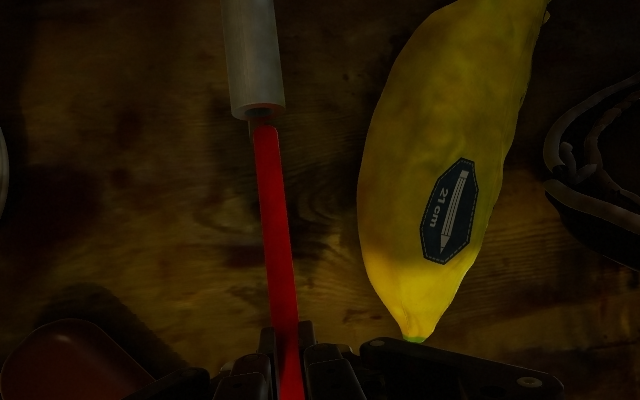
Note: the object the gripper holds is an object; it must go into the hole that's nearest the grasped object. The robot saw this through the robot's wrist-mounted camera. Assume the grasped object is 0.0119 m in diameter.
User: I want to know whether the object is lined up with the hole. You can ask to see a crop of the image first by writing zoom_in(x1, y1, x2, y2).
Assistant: zoom_in(190, 60, 320, 190)
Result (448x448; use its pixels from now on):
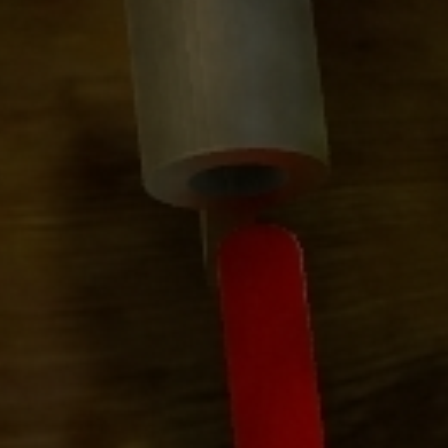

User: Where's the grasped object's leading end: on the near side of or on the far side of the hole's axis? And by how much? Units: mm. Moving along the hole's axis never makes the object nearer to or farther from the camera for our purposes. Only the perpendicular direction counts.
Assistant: Far side, 13 mm

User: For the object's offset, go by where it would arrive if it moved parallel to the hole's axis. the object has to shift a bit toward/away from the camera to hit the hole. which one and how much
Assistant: toward, 13 mm

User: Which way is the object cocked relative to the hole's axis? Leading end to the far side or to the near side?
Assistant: Far side

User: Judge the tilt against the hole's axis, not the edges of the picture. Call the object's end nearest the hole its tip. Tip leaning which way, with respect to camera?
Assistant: Away from the camera.

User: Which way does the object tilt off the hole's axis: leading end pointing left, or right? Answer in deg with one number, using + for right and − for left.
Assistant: 0

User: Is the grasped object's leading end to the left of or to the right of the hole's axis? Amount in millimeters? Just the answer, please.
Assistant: Right, 2 mm

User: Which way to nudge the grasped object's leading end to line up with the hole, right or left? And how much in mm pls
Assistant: Left, 2 mm

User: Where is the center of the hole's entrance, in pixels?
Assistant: (238, 181)

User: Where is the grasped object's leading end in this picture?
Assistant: (257, 236)

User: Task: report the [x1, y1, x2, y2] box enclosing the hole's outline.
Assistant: [186, 163, 289, 197]

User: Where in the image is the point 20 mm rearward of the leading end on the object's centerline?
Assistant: (271, 365)

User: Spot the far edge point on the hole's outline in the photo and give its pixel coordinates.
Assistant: (240, 197)

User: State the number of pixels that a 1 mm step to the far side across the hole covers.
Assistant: 2.4

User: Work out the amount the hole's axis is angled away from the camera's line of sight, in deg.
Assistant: 71°

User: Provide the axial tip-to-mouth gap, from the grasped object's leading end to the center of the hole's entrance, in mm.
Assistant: 4 mm

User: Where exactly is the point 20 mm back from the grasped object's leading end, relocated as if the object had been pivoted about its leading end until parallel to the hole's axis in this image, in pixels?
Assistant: (272, 372)

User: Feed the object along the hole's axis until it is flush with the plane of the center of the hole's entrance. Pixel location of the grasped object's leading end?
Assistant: (254, 209)
